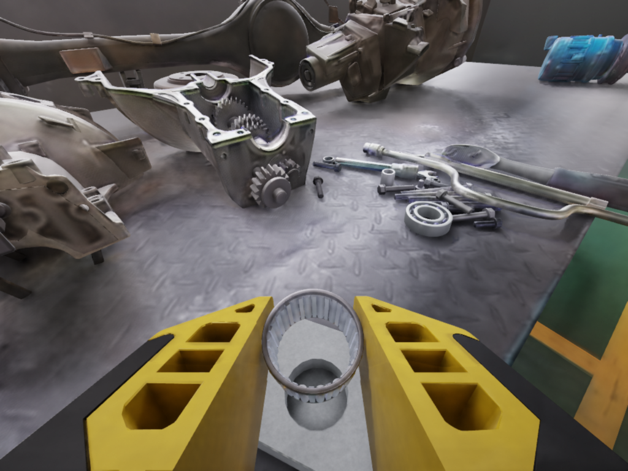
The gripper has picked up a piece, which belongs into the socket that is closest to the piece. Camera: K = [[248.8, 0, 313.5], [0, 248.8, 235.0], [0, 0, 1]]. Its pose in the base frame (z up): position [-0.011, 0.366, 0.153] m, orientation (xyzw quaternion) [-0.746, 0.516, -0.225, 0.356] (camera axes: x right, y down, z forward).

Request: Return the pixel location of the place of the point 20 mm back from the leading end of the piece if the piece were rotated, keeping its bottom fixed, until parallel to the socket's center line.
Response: [311, 326]
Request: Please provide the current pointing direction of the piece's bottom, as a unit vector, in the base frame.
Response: [0.15, 0.08, -0.99]
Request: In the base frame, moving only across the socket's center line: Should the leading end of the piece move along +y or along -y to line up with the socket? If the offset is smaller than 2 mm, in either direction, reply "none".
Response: +y
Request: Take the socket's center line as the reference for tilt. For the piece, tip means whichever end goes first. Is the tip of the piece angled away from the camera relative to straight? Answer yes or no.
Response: yes
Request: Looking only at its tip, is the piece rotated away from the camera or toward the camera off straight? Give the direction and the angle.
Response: Away from the camera, 10°
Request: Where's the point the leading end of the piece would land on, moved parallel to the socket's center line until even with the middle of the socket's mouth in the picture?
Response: [317, 406]
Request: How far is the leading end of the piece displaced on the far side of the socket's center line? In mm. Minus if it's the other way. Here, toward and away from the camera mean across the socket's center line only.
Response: -7.5
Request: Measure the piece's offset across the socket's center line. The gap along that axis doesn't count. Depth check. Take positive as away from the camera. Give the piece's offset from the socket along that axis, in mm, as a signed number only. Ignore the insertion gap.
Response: -7.5
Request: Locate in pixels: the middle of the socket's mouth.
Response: [316, 391]
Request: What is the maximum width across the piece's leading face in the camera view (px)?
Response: 89 px
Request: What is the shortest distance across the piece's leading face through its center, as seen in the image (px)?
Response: 82 px
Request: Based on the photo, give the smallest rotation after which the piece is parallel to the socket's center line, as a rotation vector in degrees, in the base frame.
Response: [-4, 9, 0]
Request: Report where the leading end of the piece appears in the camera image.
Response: [313, 354]
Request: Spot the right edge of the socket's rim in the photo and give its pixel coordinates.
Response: [348, 388]
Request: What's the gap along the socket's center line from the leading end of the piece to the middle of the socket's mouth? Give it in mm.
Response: 63.1 mm
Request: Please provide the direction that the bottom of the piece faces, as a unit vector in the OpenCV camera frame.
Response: [0.02, 0.64, 0.77]
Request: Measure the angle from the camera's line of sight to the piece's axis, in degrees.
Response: 15°
